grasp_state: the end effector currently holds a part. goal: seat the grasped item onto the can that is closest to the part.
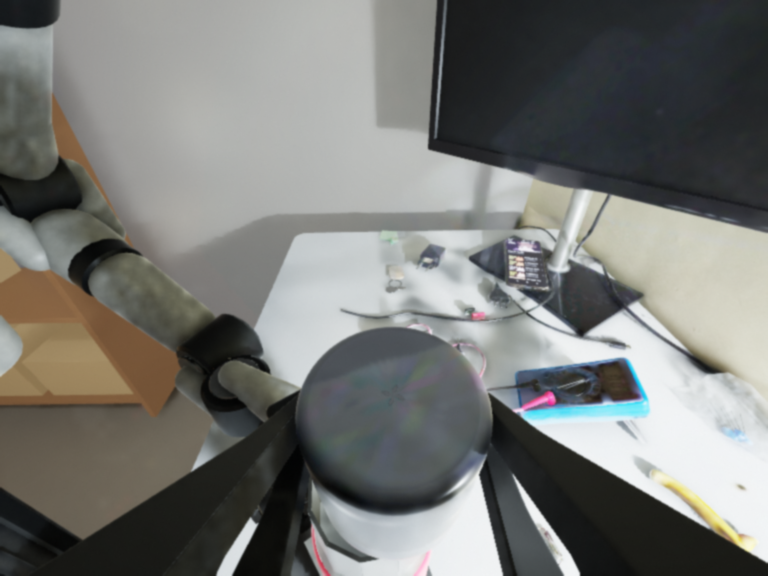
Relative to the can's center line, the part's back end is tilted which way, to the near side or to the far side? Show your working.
If it were straight, the part would be seen about 25° from end-on
It's seen about 19° from end-on
Its back end leans 25 - 19 = 6° to the near side, so its lower end points to the far side
Answer: Near side
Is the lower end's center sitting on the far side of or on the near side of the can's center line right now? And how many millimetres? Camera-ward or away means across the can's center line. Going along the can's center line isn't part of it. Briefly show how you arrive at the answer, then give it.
Lower end at (392, 466), can at (371, 481)
Gap along the axis ≈ 5.4 mm
Pushed straight on, it lands at (392, 473)
Its miss has a component of 6.8 px to the far side
Scale that way ≈ 2.81 px/mm
Offset = 6.8 / 2.81 = 2.4 mm
Answer: Far side, 2.4 mm
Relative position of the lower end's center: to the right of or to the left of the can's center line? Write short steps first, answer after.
Lower end at (392, 466), can at (371, 481)
Gap along the axis ≈ 5.4 mm
Pushed straight on, it lands at (392, 473)
Its miss has a component of 22.0 px right
Scale that way ≈ 2.66 px/mm
Offset = 22.0 / 2.66 = 8.3 mm
Answer: Right
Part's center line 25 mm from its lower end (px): (393, 437)
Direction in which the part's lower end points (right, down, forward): [0.02, 0.74, 0.67]
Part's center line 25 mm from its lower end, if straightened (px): (393, 429)
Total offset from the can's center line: 8.6 mm
